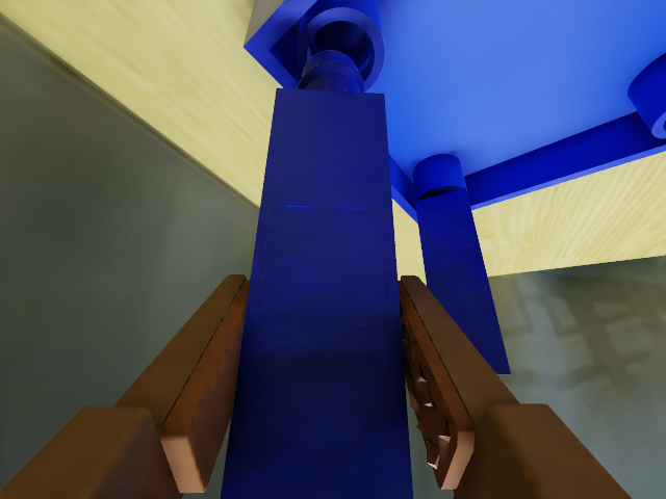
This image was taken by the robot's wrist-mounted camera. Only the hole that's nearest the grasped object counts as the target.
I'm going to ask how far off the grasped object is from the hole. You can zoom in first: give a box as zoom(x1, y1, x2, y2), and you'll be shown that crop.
zoom(80, 0, 490, 410)
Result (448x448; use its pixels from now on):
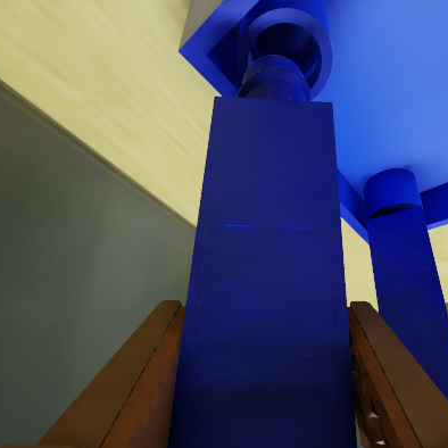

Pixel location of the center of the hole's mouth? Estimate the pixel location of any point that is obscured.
[284, 66]

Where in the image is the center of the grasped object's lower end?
[273, 86]

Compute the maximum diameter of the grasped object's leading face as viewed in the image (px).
63 px

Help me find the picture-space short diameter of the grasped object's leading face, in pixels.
60 px

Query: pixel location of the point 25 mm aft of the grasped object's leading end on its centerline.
[271, 145]

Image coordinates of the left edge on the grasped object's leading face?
[242, 85]

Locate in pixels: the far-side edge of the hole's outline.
[283, 101]

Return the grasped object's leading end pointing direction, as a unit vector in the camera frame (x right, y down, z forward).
[0.02, -0.93, 0.37]

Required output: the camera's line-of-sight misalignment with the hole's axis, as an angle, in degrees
30°

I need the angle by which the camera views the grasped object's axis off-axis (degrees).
36°

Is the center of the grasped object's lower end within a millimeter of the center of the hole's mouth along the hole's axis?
No

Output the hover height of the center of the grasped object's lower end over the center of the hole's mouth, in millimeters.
8.3 mm

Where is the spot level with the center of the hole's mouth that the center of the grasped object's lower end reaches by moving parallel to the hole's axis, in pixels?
[273, 70]

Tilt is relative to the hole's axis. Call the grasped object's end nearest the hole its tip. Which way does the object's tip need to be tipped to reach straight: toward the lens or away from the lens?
Away from the lens, by 3°.

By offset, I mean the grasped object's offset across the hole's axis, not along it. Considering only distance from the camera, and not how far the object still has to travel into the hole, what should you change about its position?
Move it closer to the camera

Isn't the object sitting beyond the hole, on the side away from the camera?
Yes

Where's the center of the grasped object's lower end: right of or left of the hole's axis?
Left

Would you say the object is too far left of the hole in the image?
Yes

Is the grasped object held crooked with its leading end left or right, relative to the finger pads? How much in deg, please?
Right, 1°
